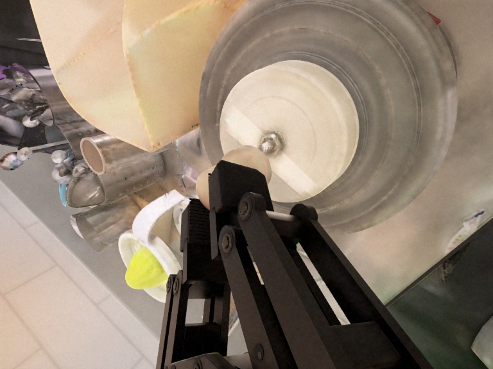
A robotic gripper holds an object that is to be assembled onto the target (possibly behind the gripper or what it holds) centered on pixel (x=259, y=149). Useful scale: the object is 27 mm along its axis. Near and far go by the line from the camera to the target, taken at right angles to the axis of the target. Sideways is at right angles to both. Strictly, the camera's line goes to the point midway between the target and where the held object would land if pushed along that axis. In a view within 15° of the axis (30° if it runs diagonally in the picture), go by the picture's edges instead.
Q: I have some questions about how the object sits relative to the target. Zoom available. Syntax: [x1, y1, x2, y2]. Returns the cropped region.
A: [230, 130, 360, 260]
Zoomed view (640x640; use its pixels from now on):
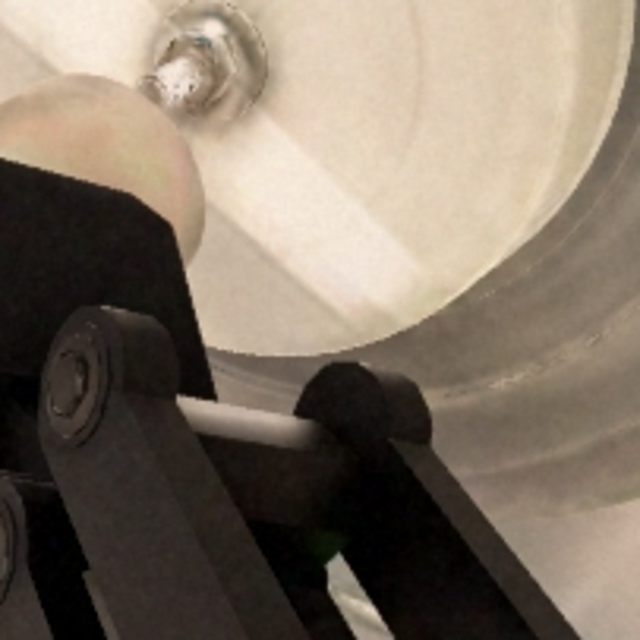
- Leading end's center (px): [97, 189]
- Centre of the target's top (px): [147, 97]
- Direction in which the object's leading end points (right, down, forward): [0.50, -0.41, 0.76]
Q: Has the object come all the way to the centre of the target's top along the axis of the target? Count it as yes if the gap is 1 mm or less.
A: No
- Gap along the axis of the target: 29 mm
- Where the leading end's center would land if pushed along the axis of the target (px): [235, 99]
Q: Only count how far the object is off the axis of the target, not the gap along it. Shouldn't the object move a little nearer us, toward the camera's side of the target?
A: No
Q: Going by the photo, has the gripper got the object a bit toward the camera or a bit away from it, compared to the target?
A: A bit toward the camera, 10 mm.
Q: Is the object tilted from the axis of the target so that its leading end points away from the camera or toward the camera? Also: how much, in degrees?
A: Away, 1°
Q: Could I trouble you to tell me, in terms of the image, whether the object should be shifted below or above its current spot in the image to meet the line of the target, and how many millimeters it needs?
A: Above, 5 mm
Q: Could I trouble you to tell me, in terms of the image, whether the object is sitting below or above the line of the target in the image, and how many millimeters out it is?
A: Below, 5 mm
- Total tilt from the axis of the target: 2°
